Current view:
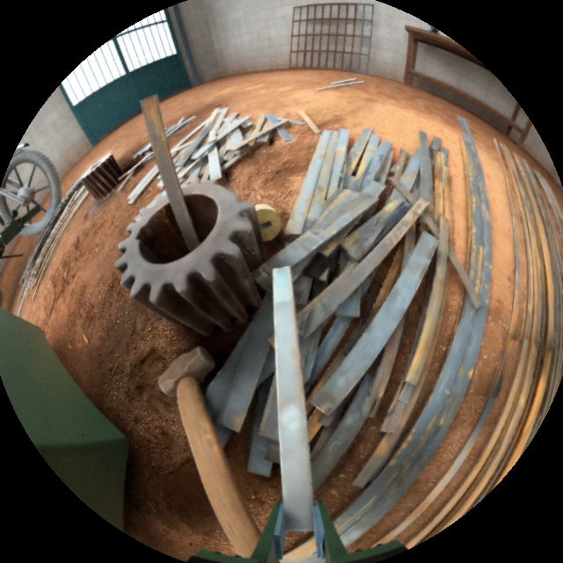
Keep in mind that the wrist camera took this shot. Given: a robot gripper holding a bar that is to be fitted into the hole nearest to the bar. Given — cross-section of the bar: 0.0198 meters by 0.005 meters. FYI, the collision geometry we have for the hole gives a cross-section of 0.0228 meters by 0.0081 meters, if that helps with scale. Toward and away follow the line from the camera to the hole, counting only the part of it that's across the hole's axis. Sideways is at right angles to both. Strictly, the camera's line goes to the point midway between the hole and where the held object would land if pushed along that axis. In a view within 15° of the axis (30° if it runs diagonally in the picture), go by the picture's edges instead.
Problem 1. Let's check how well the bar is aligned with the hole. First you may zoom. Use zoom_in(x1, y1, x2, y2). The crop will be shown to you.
zoom_in(220, 200, 340, 320)
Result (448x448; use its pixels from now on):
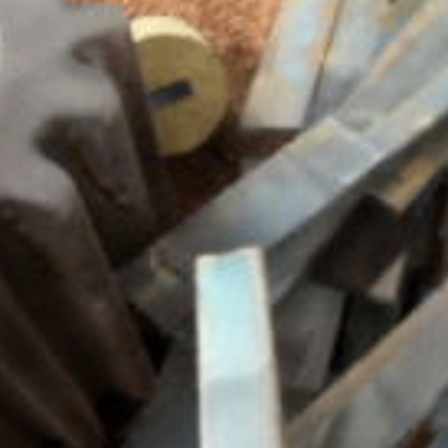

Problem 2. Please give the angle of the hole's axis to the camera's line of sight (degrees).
21

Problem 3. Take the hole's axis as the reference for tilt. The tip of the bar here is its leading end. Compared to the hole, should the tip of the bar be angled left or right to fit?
Left.

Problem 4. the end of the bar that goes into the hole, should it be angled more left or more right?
left

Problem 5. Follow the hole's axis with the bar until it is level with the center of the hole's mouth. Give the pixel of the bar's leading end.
[164, 108]

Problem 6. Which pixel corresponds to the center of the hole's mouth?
[164, 96]

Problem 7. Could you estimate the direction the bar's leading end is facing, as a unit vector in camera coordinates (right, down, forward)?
[-0.05, -0.74, 0.67]

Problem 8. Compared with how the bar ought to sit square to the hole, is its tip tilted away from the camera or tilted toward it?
Toward it

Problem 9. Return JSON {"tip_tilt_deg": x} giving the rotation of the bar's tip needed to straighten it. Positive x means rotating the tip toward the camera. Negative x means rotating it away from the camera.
{"tip_tilt_deg": -9}

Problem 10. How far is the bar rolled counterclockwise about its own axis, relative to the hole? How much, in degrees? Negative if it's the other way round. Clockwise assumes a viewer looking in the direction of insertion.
-5

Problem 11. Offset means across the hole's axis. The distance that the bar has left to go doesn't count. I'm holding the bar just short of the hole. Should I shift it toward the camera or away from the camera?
I should shift it toward the camera.

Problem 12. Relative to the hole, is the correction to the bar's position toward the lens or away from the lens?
Toward the lens

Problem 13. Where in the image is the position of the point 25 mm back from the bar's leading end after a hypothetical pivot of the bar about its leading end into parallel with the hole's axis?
[250, 306]

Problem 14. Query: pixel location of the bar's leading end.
[229, 258]

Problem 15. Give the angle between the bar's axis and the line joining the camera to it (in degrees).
44

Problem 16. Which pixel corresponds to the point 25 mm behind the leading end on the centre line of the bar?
[234, 322]
